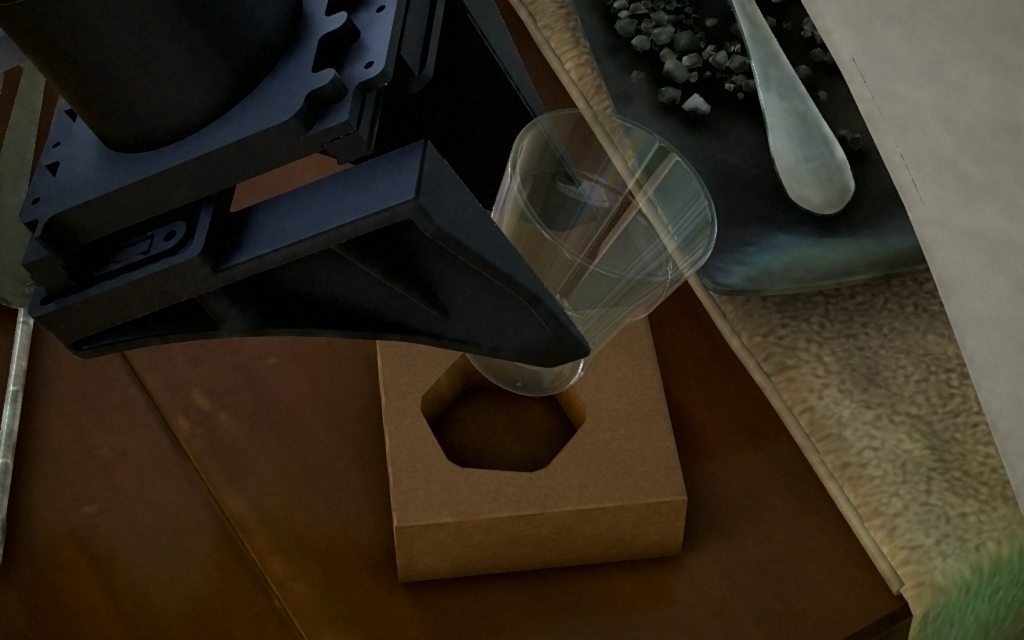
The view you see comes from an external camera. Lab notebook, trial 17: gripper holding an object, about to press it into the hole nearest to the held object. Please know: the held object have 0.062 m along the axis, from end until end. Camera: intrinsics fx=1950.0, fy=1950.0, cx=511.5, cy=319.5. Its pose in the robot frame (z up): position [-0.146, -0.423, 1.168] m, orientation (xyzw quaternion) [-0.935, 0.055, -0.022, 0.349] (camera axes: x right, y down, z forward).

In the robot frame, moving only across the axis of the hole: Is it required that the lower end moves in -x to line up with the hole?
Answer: yes
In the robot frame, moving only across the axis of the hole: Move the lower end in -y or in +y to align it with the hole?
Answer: +y
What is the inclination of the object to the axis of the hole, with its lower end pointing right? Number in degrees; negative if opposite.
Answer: -22
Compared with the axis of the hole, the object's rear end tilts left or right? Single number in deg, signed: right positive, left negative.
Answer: 22
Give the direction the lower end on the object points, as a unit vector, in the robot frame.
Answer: [-0.36, 0.07, -0.93]
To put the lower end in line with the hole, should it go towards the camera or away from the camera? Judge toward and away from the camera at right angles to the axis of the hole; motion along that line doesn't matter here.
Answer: away
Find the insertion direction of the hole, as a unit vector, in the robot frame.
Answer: [0.00, 0.00, -1.00]
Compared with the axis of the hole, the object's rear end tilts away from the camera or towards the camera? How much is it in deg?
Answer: towards, 1 degree
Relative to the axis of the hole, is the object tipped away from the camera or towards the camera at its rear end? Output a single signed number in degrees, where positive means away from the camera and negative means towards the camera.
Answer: -1
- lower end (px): [519, 342]
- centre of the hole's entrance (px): [503, 408]
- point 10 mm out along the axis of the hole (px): [503, 386]
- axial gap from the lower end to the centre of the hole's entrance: 33 mm
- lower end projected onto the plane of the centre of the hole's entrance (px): [518, 419]
